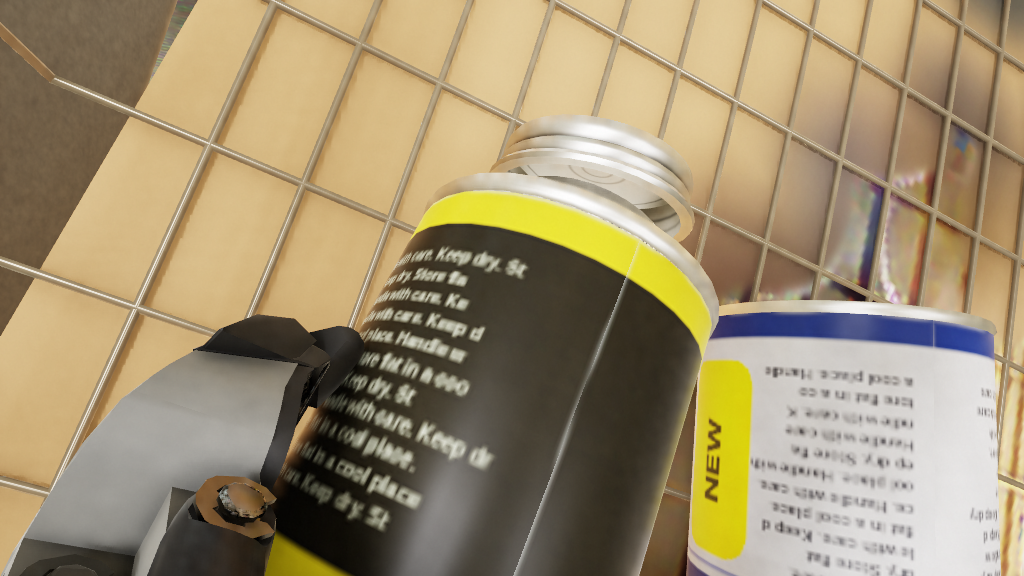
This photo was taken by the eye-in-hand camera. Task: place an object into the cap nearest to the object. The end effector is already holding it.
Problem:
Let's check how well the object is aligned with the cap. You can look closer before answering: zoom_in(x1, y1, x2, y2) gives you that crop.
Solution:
zoom_in(300, 6, 870, 576)
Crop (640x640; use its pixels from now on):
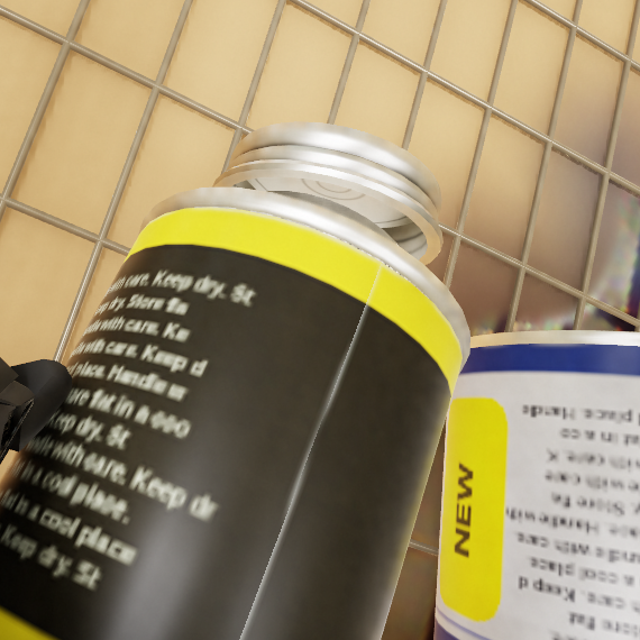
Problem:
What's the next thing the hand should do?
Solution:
Tilt the object's rear end 7° right and 11° away from the camera, pivoting on its leading end. Then slide it straight in.
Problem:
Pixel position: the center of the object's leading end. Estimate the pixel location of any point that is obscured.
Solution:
[315, 255]
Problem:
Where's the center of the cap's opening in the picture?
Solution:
[321, 228]
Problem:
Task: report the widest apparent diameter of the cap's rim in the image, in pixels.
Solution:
211
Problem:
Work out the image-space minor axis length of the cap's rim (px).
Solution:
80
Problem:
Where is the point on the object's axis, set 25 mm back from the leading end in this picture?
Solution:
[271, 359]
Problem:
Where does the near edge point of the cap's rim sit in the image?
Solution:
[333, 183]
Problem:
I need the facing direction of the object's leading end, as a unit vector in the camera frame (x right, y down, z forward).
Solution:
[0.39, -0.84, 0.39]
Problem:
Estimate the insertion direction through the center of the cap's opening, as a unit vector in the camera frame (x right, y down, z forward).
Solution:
[0.27, -0.94, 0.21]
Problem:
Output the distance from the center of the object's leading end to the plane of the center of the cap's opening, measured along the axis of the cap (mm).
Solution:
5.9
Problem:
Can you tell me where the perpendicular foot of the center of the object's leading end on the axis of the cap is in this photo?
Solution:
[314, 254]
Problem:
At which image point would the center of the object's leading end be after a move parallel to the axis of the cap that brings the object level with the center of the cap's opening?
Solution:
[322, 229]
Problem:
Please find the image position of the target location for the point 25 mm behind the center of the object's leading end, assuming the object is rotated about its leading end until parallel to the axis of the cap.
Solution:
[284, 370]
